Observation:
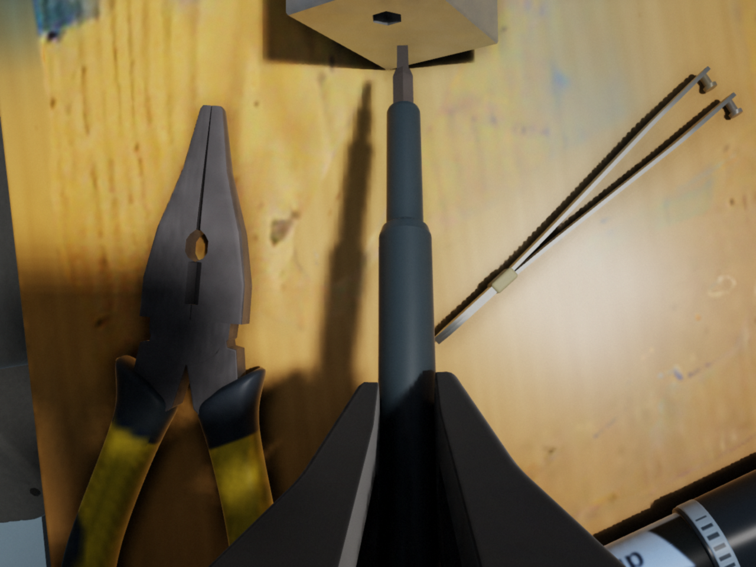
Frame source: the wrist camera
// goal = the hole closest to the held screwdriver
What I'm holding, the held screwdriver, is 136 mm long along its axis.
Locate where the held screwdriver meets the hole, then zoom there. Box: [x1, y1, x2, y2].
[270, 0, 510, 240]
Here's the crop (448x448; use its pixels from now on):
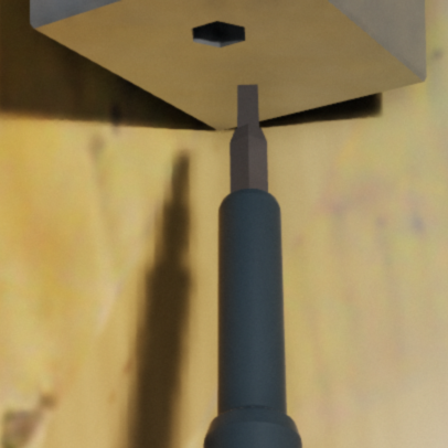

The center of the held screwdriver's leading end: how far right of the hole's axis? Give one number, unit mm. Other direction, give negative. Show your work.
Leading end at [247, 85], hole at [218, 34]
Gap along the axis ≈ 5.2 mm
Pushed straight in, it lands at [246, 43]
Its miss has a component of 28.0 px right
Scale that way ≈ 8.4 px/mm
Offset = 28.0 / 8.4 = 3.3 mm
Answer: 3.3

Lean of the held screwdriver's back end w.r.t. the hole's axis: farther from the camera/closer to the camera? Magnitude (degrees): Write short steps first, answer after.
If it were straight, the held screwdriver would be seen about 68° from end-on
It's seen about 48° from end-on
Its back end leans 68 - 48 = 20° closer to the camera, so its leading end points farther from the camera
Answer: Closer, 20°

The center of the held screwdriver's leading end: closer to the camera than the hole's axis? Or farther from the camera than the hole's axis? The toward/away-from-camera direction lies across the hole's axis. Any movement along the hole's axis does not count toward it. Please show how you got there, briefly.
Leading end at [247, 85], hole at [218, 34]
Gap along the axis ≈ 5.2 mm
Pushed straight in, it lands at [246, 43]
Its miss has a component of 9.7 px farther from the camera
Scale that way ≈ 3.59 px/mm
Offset = 9.7 / 3.59 = 2.7 mm
Answer: Farther

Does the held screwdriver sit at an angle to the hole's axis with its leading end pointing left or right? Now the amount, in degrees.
0°

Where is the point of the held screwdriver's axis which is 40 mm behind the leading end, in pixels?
[251, 377]

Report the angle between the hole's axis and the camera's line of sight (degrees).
66°

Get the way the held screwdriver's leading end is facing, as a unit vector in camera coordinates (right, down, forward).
[0.00, -0.92, 0.38]

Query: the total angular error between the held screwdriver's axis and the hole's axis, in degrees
21°
